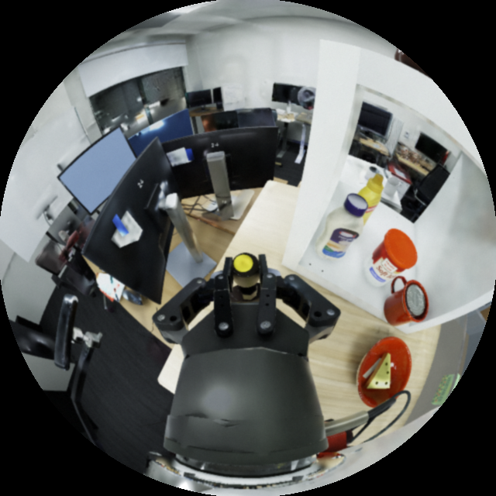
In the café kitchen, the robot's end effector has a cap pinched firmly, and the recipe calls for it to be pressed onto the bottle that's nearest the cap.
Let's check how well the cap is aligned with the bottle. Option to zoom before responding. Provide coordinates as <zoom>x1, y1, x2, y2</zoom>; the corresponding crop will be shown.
<zoom>200, 230, 300, 330</zoom>
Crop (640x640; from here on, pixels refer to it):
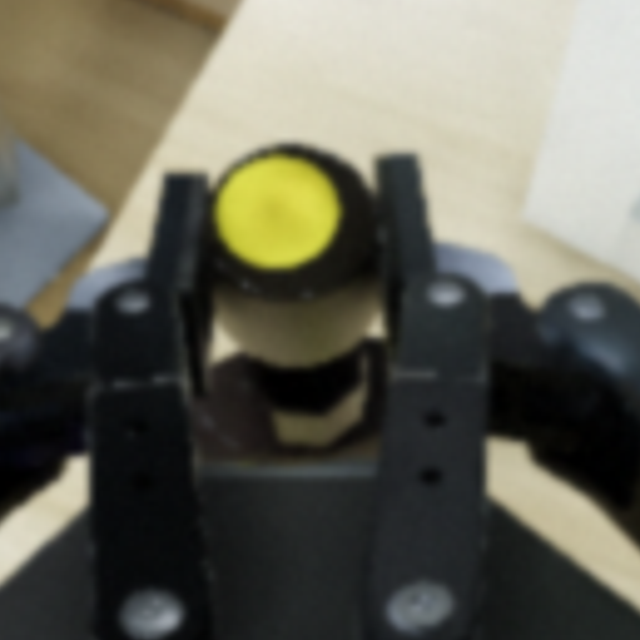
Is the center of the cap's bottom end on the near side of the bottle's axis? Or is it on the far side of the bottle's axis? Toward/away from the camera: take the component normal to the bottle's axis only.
Far side
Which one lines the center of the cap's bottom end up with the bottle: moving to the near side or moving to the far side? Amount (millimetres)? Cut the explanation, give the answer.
3 mm to the near side
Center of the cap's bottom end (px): [296, 282]
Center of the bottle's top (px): [304, 358]
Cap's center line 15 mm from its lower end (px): [293, 247]
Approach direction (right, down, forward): [0.04, 0.53, 0.85]
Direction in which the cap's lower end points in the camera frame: [0.03, 0.52, 0.85]
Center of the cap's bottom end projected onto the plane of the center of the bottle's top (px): [303, 343]
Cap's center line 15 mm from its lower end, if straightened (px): [292, 246]
